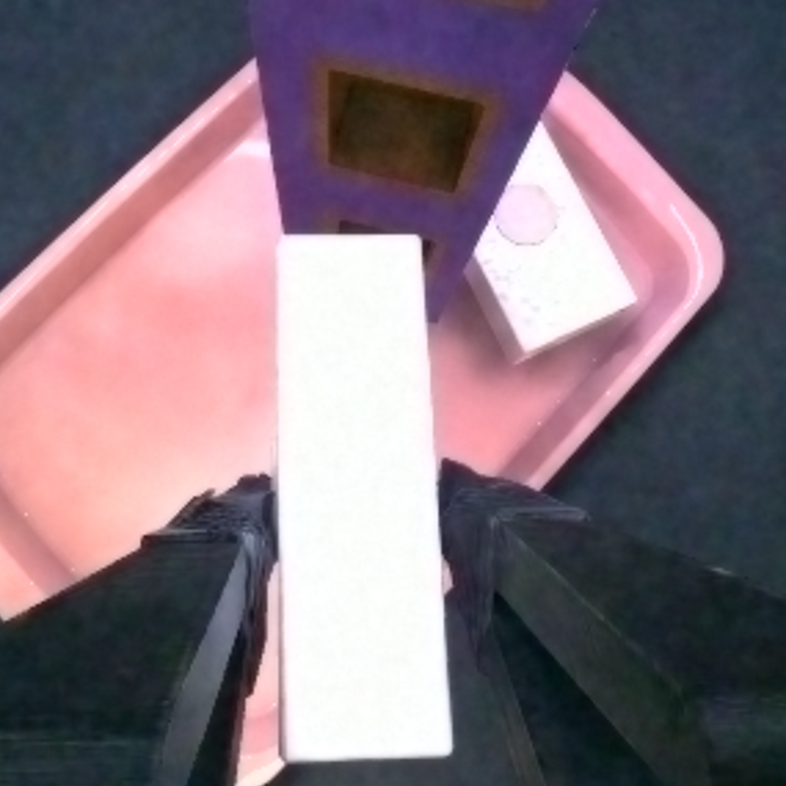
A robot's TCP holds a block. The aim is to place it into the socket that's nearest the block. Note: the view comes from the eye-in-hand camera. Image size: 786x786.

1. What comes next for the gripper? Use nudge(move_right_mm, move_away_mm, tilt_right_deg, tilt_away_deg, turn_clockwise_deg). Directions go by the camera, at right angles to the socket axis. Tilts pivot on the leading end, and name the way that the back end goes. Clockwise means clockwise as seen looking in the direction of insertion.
nudge(3.1, 1.9, -15, 9, -1)

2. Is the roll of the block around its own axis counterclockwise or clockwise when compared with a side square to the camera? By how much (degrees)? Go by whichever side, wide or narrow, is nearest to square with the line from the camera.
clockwise, 3.1°
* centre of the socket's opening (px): [398, 138]
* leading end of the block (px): [343, 281]
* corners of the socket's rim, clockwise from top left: [328, 68], [486, 104], [453, 193], [329, 164]
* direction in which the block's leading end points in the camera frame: [-0.03, -0.94, 0.35]
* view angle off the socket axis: 66.9°
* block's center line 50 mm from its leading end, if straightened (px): [267, 588]
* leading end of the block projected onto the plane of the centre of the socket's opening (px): [381, 129]
